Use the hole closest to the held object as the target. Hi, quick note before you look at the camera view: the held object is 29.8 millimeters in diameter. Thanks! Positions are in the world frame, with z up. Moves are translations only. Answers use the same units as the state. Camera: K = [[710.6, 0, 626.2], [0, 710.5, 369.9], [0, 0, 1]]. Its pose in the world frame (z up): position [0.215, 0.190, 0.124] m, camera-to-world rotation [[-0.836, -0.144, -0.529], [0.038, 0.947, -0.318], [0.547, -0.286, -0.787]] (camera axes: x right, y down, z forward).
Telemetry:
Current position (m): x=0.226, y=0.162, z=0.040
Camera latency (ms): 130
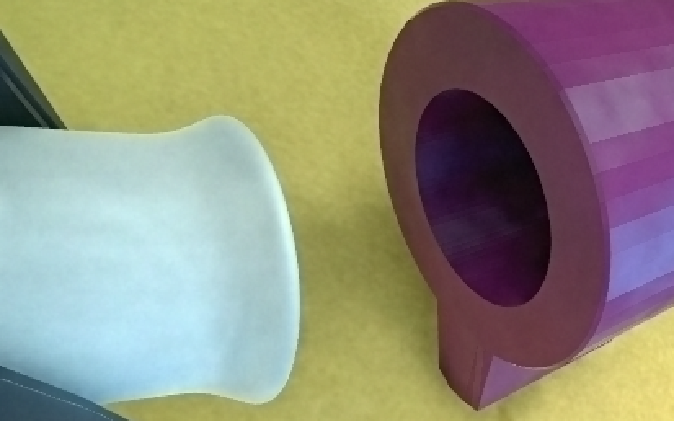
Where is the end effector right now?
x=0.226, y=0.162, z=0.040
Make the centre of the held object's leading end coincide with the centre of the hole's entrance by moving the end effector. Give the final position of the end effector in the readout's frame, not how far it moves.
x=0.198, y=0.144, z=0.035
